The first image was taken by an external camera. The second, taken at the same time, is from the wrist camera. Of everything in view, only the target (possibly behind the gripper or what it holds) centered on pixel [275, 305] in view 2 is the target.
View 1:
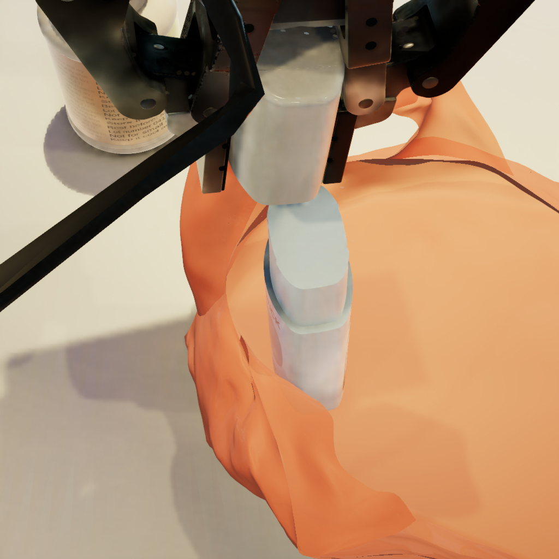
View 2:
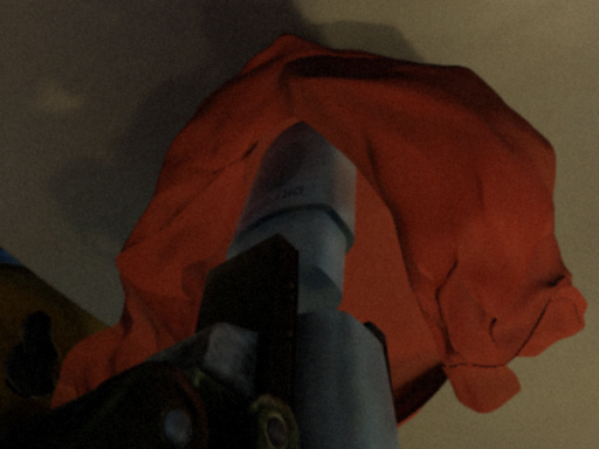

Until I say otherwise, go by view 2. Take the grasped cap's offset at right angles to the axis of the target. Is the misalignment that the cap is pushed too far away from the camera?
No

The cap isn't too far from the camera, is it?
No, it isn't.

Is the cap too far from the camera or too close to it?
Too close to the camera, by 15.0 mm.

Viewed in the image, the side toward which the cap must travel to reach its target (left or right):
Left

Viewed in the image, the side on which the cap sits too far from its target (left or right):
Right

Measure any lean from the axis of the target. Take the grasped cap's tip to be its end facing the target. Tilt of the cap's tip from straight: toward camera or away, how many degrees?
Toward, 3°

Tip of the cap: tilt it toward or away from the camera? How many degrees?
Away, 3°

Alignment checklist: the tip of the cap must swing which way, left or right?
right
